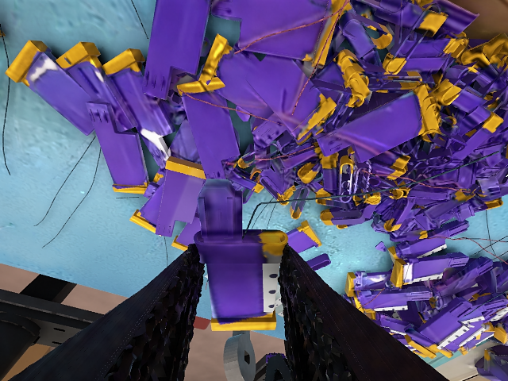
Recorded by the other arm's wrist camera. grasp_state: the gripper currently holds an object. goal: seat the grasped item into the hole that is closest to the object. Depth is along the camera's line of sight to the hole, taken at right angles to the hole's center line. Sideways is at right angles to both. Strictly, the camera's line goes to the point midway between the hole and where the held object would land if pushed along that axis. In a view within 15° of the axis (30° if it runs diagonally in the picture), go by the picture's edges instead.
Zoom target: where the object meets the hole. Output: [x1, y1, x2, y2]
[200, 281, 300, 381]
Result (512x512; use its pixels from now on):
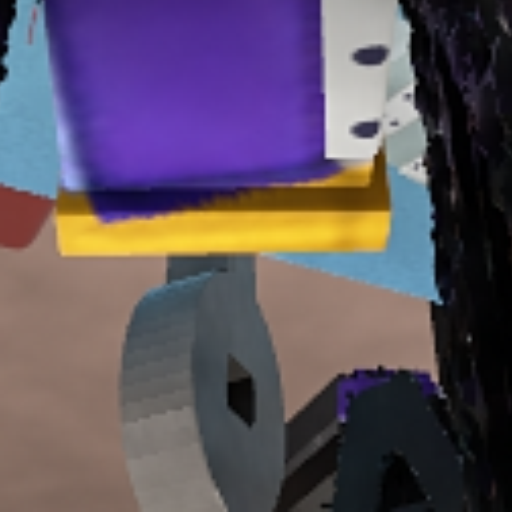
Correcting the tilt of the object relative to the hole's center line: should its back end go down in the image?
No
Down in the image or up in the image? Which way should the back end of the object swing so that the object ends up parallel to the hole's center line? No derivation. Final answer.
Up
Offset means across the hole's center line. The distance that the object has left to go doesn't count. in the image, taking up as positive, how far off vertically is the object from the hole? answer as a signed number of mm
-7.1 mm
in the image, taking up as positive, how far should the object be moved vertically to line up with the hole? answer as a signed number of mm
+7.1 mm
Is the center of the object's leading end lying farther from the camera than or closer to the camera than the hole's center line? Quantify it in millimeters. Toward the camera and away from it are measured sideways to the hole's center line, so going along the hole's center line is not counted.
Can't tell exactly from this view: somewhere between 8.0 mm closer and 2.0 mm farther. A closer look or another angle would help.
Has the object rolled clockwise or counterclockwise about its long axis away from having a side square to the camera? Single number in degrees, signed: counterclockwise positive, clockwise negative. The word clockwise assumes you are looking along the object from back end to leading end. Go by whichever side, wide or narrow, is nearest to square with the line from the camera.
-16.6
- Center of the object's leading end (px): (341, 404)
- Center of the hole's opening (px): (240, 391)
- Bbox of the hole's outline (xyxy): [226, 351, 254, 432]
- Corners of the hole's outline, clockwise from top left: (227, 351), (254, 377), (254, 432), (226, 405)
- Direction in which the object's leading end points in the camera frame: [-0.95, 0.16, 0.26]
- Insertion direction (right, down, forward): [-0.90, 0.39, 0.21]
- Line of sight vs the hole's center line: 64.5°
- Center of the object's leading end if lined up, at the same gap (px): (337, 366)
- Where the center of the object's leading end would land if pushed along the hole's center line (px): (243, 428)
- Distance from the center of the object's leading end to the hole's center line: 7.2 mm
